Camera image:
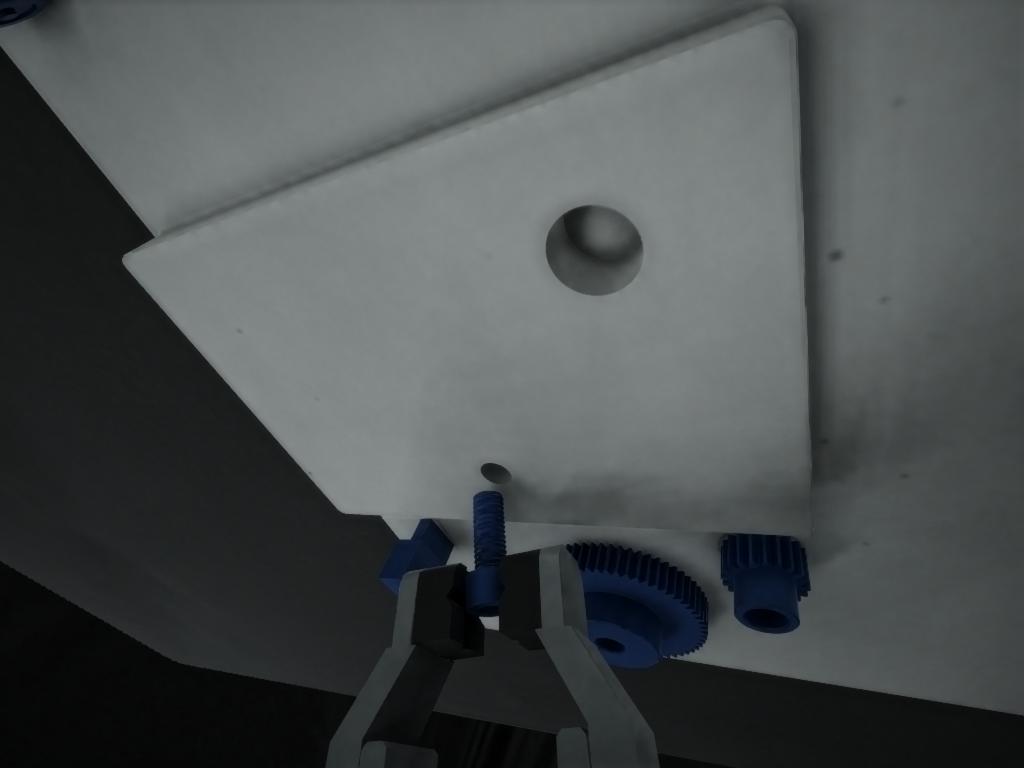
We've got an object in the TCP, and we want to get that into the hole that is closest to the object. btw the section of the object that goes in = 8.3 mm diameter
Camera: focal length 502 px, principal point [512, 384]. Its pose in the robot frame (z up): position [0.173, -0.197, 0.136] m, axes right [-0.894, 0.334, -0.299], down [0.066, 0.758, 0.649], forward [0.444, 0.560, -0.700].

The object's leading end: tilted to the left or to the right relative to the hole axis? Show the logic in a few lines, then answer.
Leading end at [488, 497]
20 mm back along its center line: [492, 572]
If it were straight, that would be at [460, 564]
The difference has a component of 32.5 px to the right
At about 4.12 px/mm, that's 32.5 / 4.12 = 7.9 mm
Its back end leans asin(7.9 / 20) = 23° that way, so its leading end points to the left
Answer: left
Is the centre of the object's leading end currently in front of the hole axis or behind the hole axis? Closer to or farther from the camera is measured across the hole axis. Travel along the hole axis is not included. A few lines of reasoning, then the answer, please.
Leading end at [488, 497], hole at [495, 474]
Gap along the axis ≈ 6.7 mm
Pushed straight in, it lands at [496, 478]
Its miss has a component of 3.3 px away from the viewer
Scale that way ≈ 2.05 px/mm
Offset = 3.3 / 2.05 = 1.6 mm
Answer: behind
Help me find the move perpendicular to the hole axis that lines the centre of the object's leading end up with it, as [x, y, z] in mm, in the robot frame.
[-0.6, -1.6, 0.0]
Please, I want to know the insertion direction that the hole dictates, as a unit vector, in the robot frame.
[0.00, 0.00, -1.00]
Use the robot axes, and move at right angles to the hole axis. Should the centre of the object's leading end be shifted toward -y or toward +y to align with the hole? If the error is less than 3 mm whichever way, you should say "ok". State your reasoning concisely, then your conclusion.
Move to the right ≈ -0.4 mm, along [-0.82, 0.58, 0.00]
Move away from the viewer ≈ -1.6 mm, along [0.58, 0.82, 0.00]
y: -0.4 × 0.58 + -1.6 × 0.82 = -1.5 mm
Answer: ok
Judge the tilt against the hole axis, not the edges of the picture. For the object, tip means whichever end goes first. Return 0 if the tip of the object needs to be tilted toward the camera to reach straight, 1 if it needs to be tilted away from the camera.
1
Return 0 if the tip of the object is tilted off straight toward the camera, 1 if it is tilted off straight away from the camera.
0
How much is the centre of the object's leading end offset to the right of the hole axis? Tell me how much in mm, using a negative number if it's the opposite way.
0.4
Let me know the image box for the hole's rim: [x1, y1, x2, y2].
[481, 463, 511, 484]
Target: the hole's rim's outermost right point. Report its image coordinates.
[510, 480]
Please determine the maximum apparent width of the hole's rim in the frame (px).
32 px
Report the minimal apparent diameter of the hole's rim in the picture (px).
18 px
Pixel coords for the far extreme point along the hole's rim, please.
[492, 482]
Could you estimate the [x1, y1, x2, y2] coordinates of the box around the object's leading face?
[473, 490, 503, 504]
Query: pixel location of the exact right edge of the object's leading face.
[503, 497]
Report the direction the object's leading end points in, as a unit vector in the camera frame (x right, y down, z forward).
[-0.08, -0.78, 0.63]
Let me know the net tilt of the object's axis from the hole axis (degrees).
23°
